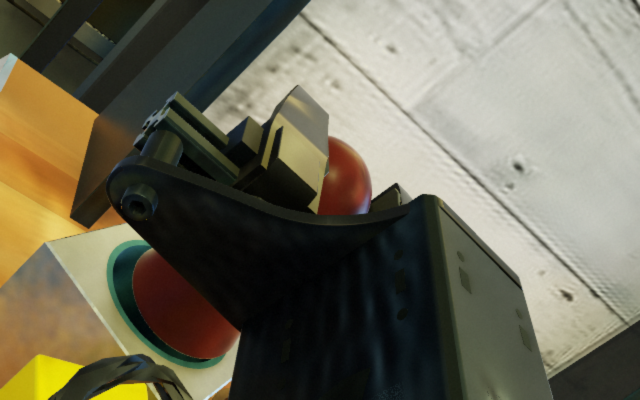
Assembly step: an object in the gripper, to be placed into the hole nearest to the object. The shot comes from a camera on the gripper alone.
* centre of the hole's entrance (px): (171, 301)
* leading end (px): (187, 301)
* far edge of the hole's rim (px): (199, 277)
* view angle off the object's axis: 49 deg
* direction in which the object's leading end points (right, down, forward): [-0.68, 0.58, 0.45]
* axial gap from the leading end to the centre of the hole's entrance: 5.2 mm
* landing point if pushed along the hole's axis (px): (175, 311)
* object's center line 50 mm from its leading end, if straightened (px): (304, 199)

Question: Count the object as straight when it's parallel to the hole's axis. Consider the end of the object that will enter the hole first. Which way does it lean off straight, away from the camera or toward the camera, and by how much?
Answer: Away from the camera, 8°

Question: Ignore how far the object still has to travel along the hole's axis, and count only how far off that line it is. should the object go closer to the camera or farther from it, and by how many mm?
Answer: farther from the camera, 2.0 mm
